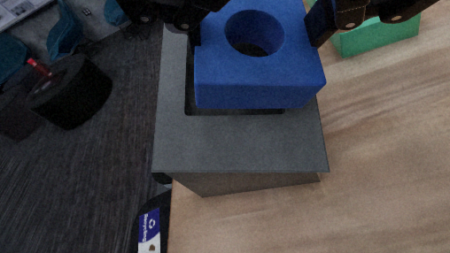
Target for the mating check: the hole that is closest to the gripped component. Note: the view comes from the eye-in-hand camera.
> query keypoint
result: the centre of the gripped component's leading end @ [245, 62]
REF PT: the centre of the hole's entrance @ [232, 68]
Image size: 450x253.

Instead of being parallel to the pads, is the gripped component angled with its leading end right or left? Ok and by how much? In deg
0°

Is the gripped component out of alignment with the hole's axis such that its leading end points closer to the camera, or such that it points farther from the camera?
Closer

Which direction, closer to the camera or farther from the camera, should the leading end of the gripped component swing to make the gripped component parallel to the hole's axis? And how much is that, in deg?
9° farther

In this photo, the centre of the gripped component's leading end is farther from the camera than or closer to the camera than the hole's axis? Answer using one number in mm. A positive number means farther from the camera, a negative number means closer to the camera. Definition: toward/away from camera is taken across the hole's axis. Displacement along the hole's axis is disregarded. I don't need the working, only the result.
1.8

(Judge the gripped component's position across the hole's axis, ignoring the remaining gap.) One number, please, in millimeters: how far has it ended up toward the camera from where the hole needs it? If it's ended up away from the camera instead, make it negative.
-1.8 mm
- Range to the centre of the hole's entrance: 19.1 cm
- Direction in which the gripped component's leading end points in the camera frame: [-0.01, 0.51, 0.86]
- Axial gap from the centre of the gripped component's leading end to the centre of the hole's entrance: 10.1 mm

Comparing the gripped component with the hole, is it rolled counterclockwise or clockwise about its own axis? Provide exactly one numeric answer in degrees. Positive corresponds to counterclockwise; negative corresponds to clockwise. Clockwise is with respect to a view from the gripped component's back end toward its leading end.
0

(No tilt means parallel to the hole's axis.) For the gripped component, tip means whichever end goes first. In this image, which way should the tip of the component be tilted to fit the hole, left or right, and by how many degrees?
Right, 3 degrees

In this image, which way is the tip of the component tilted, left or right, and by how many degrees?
Left, 3 degrees
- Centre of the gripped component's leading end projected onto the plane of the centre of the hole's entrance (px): [244, 67]
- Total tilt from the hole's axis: 10°
